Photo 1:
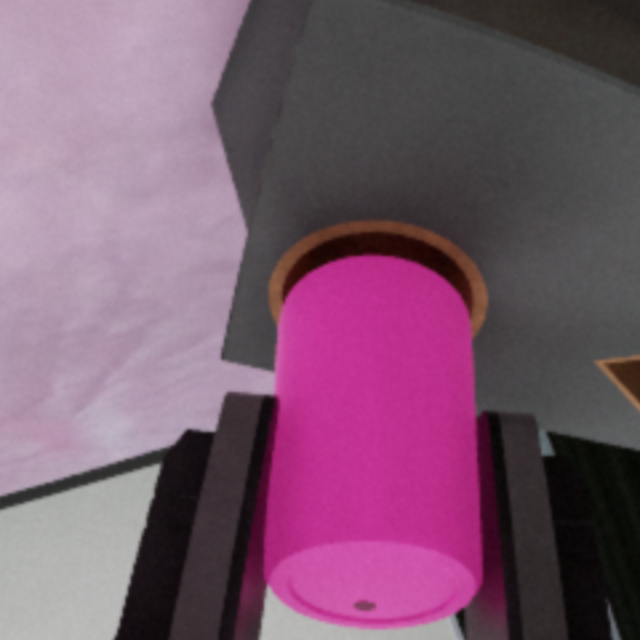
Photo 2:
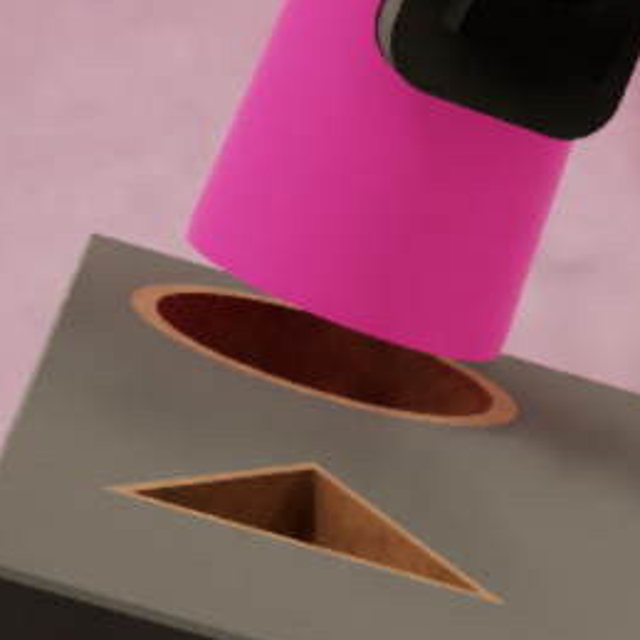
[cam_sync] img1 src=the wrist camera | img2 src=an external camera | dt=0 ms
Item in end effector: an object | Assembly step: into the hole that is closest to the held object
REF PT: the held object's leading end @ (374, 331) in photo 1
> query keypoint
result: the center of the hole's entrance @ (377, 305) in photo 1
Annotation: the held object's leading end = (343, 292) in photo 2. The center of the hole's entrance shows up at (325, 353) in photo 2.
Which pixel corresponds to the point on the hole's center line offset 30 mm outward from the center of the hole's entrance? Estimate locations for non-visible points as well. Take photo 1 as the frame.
(370, 453)
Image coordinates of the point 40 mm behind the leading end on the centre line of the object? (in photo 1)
(366, 542)
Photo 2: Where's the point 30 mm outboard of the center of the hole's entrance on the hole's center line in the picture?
(418, 49)
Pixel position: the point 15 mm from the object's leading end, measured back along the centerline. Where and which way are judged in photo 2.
(401, 144)
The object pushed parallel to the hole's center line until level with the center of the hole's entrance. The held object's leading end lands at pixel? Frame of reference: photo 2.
(324, 352)
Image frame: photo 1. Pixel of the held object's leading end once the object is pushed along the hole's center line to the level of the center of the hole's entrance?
(376, 305)
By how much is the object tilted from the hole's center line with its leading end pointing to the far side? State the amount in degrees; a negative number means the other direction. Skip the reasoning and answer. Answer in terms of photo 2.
-1.1
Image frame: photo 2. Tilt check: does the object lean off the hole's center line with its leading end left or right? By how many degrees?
left, 4.4 degrees
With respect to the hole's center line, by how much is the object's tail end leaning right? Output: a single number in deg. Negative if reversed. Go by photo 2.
+4.4
